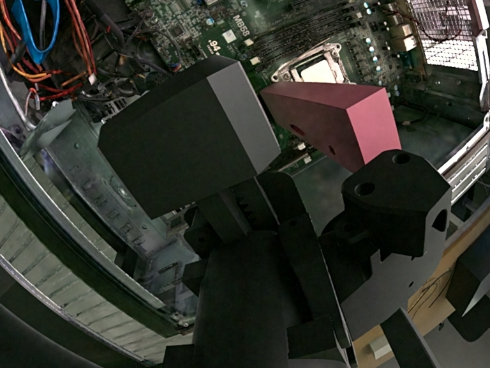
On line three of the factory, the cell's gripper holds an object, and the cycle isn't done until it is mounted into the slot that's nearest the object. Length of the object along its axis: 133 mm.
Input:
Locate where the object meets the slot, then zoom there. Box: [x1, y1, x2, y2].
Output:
[240, 90, 340, 190]
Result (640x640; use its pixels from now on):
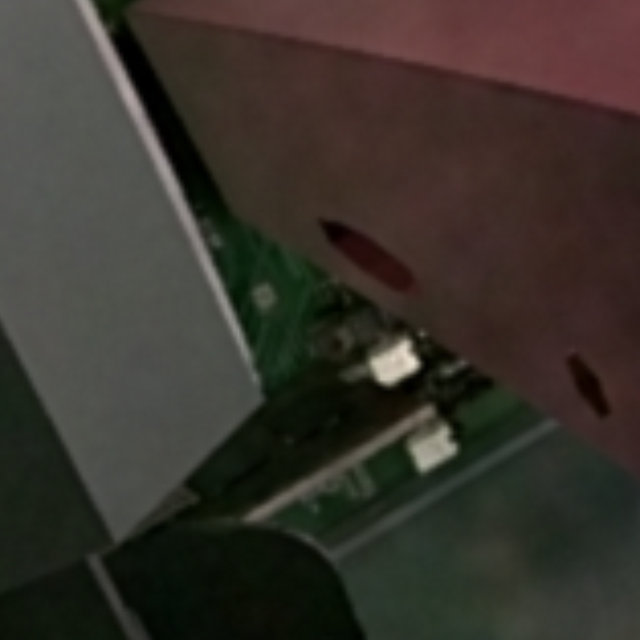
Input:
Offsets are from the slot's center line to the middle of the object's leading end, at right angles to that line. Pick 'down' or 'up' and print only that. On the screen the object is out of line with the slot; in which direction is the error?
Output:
down
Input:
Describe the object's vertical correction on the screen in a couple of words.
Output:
Move it up
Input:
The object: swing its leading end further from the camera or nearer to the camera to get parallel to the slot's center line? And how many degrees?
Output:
nearer, 8°
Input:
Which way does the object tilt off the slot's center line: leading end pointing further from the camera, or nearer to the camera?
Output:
further
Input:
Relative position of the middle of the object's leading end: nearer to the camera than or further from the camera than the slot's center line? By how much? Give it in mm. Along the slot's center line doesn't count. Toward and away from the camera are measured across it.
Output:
Can't tell exactly from this view: probably between 4.0 mm nearer and 7.0 mm further. A closer look or another angle would help.
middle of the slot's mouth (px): [367, 256]
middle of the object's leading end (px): [377, 383]
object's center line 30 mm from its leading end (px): [193, 493]
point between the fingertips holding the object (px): [100, 592]
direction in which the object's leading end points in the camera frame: [0.86, -0.51, 0.06]
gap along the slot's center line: 7.3 mm
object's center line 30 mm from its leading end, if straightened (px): [190, 494]
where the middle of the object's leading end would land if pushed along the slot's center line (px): [421, 356]
